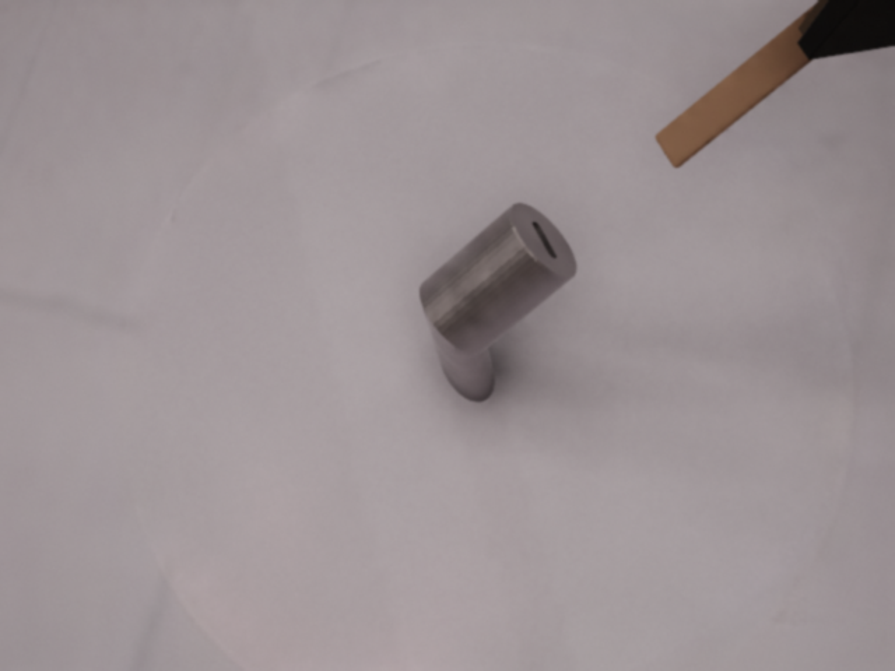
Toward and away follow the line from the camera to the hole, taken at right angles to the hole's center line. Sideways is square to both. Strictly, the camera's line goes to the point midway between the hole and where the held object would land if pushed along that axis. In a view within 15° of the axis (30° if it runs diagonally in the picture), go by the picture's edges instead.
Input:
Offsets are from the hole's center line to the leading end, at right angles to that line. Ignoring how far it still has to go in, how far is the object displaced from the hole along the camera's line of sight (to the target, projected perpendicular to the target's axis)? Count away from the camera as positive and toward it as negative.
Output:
+4.4 mm
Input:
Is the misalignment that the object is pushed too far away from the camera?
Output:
Yes
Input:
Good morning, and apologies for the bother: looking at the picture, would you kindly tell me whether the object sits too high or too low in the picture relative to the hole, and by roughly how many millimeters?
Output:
Too low, by 2.2 mm
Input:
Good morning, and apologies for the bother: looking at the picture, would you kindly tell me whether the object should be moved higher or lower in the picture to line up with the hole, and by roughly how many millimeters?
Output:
Higher, by 2.2 mm
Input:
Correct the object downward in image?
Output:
No
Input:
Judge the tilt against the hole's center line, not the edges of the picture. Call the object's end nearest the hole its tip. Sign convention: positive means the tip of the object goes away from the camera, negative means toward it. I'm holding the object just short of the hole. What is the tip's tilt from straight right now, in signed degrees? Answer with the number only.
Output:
-3
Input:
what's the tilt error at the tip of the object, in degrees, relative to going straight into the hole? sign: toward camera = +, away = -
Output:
+3°
